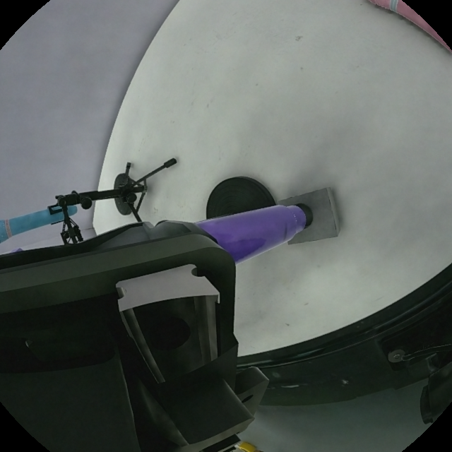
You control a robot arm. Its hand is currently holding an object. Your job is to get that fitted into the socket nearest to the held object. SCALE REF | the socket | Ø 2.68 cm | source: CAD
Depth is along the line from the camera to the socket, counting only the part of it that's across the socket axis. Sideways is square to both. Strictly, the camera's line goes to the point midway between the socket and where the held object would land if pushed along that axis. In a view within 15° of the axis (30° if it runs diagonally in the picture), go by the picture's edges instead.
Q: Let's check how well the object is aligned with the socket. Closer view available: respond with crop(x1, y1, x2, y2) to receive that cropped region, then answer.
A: crop(220, 150, 340, 270)
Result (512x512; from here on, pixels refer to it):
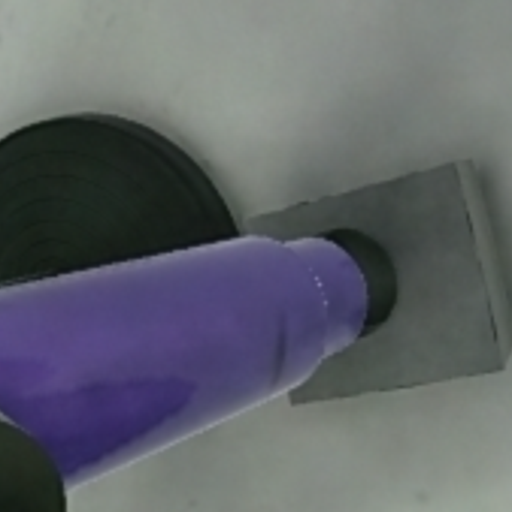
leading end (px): [320, 295]
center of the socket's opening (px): [343, 284]
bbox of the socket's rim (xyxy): [290, 228, 397, 339]
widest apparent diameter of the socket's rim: 113 px
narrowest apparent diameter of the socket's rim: 105 px
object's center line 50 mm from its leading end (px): [162, 348]
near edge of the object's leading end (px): [362, 270]
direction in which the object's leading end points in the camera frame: [0.79, -0.21, 0.57]
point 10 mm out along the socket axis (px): [330, 291]
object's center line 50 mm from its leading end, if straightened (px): [225, 345]
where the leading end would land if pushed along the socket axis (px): [344, 281]
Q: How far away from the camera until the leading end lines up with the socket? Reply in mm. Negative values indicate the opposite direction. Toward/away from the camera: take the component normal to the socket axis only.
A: 0.6
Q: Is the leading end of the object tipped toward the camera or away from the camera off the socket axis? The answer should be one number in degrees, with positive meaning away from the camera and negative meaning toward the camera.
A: -14
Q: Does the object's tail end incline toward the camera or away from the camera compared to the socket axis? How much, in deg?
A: away, 14 degrees
